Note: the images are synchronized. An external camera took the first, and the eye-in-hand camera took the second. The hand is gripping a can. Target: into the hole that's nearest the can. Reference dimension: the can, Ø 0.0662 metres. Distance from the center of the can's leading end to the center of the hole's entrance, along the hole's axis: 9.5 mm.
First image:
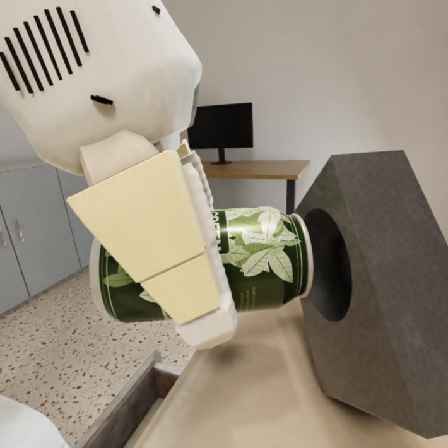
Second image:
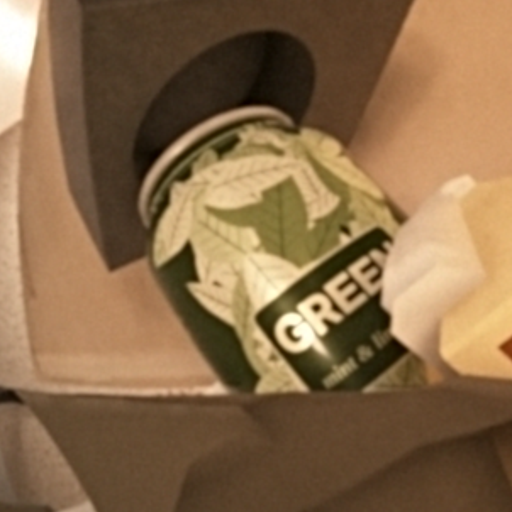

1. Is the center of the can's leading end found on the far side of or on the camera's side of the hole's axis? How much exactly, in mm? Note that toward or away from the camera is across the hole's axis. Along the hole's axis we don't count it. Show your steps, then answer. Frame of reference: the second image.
The second image: leading end at (220, 175), hole at (232, 126)
The first image: leading end at (298, 254), hole at (320, 263)
Let g be the gap along the axis, d the offset away from the second image's camera, and s the offset to the right in the second image
s ≈ -12.9 mm
In the second image it looks 8.4 mm out along the axis: 0.82 g + 0.57 d + 0.03 s = 8.4
In the first image it looks -7.5 mm across the axis (down is positive): 0.73 d + 0.68 s = -7.5
Solving: g = 9.5 mm, d = 1.7 mm
=> Far side, 1.7 mm
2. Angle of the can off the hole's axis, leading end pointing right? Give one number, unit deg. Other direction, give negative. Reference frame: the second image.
3
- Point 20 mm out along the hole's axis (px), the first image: (289, 267)
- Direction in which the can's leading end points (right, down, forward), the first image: [0.99, -0.06, 0.08]
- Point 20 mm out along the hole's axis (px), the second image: (271, 168)
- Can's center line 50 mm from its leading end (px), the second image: (322, 308)
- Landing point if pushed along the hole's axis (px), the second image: (204, 155)
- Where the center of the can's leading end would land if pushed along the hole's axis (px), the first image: (312, 253)
